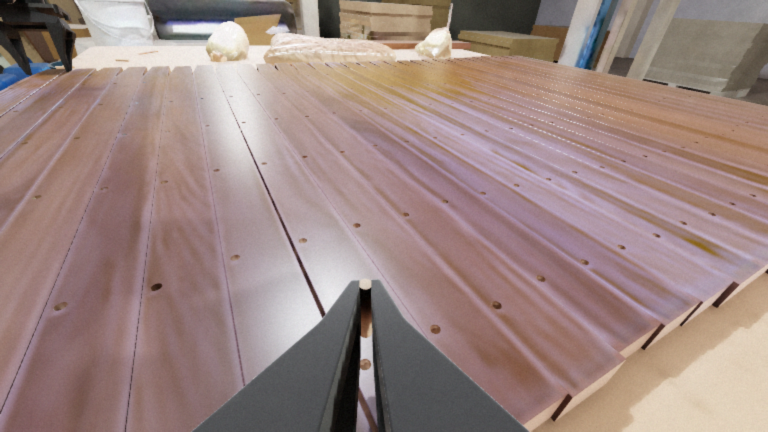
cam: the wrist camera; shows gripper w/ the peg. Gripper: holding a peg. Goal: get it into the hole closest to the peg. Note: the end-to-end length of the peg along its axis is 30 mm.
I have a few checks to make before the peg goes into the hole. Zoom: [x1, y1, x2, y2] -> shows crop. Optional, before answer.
[320, 270, 440, 390]
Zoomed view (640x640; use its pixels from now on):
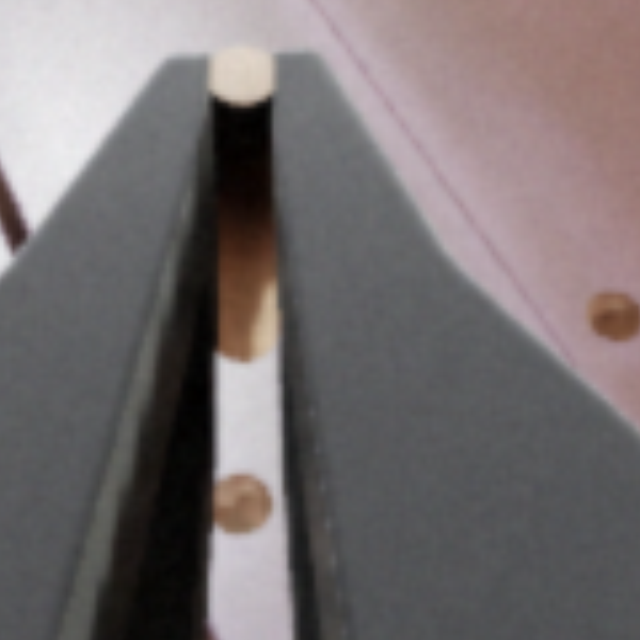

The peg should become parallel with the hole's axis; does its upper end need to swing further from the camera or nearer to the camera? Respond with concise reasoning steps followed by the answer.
If it were straight, the peg would be seen about 35° from end-on
It's seen about 31° from end-on
Its upper end leans 35 - 31 = 4° nearer to the camera, so its bottom points further from the camera
Final answer: further

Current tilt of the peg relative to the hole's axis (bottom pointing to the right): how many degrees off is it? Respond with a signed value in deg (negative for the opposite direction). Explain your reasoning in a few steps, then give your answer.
Bottom at (243, 333)
30 mm back along its center line: (242, 74)
If it were straight, that would be at (251, 49)
The difference has a component of 8.1 px to the left
At about 15.44 px/mm, that's 8.1 / 15.44 = 0.5 mm
Its upper end leans asin(0.5 / 30) = 1° that way, so its bottom points to the right
Final answer: +1

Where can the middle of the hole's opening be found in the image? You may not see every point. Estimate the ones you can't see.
(239, 503)

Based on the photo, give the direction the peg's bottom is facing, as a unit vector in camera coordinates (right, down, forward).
[-0.04, 0.78, 0.62]

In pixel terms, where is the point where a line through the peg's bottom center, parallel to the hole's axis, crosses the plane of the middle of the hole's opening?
(237, 497)

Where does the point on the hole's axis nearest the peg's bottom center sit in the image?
(244, 340)
